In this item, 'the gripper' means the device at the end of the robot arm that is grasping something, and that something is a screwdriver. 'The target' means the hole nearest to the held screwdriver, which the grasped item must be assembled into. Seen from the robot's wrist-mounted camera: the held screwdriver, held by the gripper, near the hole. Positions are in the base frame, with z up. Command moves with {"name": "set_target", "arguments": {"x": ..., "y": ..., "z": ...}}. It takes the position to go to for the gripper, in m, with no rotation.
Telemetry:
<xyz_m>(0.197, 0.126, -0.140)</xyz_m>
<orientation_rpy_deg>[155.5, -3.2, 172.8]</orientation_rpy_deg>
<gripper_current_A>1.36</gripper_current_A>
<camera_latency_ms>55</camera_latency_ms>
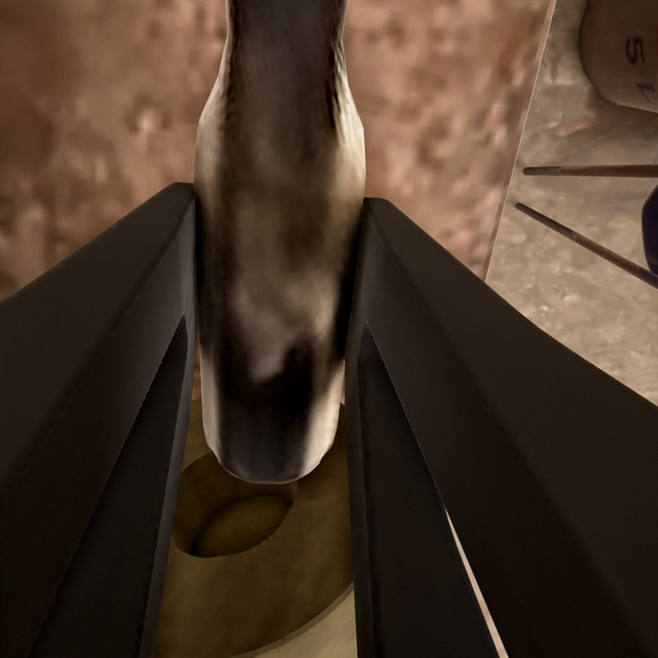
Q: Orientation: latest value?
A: [155.5, -3.2, 172.8]
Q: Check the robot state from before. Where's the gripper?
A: (0.197, 0.126, -0.140)
